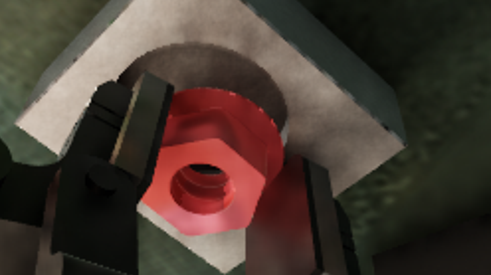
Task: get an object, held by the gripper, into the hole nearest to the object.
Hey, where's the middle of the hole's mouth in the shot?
(197, 122)
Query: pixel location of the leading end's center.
(207, 152)
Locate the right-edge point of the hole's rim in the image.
(287, 138)
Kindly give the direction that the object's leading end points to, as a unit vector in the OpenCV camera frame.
[0.09, -0.51, 0.86]
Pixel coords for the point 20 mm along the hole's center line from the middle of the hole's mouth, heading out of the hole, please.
(186, 182)
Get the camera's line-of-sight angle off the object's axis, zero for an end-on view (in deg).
36°
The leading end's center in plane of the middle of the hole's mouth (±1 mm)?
Yes
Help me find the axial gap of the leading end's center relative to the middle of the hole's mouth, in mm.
1 mm
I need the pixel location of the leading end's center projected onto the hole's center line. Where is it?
(197, 125)
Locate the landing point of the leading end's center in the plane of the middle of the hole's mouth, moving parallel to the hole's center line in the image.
(208, 149)
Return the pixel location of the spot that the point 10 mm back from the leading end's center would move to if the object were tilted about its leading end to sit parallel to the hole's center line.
(203, 181)
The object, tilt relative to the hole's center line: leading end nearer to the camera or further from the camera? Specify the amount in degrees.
Further, 2°
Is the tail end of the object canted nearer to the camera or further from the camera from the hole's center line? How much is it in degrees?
Nearer, 2°
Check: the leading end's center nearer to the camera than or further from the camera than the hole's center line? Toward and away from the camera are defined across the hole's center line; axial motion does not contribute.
Further
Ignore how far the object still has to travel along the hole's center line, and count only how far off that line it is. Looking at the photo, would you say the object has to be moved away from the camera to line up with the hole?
No
